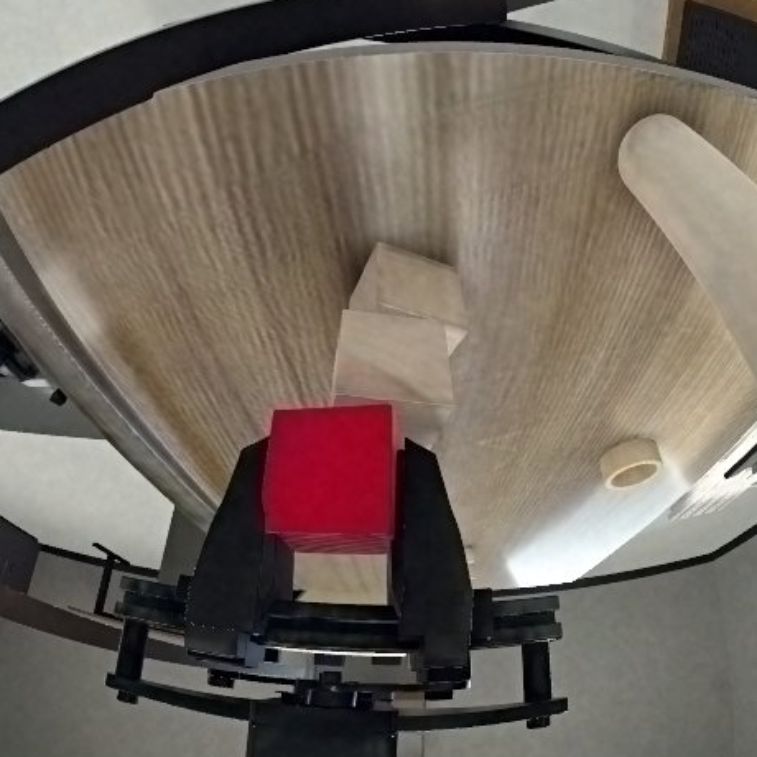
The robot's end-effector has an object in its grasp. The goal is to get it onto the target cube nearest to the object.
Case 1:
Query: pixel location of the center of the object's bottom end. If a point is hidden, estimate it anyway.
(343, 432)
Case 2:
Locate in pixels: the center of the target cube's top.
(385, 432)
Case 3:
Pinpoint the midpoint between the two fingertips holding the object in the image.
(342, 461)
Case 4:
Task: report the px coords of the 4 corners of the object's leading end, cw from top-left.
(271, 409), (391, 403), (403, 450), (305, 453)
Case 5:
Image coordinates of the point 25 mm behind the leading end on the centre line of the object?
(337, 527)
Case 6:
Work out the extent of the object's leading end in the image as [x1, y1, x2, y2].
[271, 403, 403, 453]
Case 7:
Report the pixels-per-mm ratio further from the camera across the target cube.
1.9
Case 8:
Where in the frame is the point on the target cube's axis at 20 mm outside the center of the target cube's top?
(384, 501)
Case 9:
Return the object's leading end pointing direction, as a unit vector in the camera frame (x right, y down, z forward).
[0.05, -0.84, 0.55]
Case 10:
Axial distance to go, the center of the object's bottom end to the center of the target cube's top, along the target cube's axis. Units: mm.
2.9 mm
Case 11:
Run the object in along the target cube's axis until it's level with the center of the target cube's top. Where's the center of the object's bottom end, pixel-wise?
(343, 422)
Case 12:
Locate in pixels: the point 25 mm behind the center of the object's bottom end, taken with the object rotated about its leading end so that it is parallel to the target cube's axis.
(336, 524)
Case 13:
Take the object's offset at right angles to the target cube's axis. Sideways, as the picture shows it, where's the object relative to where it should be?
Too far left
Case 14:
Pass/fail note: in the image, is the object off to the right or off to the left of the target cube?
Off to the left
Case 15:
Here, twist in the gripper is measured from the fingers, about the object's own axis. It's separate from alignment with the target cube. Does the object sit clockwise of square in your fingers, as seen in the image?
No
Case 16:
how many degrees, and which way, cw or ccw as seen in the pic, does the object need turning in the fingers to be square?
9.8° cw
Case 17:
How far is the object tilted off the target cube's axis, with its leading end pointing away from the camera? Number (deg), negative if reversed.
-7.2
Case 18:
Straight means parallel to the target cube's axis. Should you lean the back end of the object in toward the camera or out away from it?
toward
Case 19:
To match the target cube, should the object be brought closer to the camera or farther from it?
Farther
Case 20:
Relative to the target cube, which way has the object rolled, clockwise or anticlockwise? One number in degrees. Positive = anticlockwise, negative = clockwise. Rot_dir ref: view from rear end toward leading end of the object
17.9
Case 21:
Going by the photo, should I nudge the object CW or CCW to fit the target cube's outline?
Nudge it 17.9° CW.
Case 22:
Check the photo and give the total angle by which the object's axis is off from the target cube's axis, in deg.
7.3 degrees
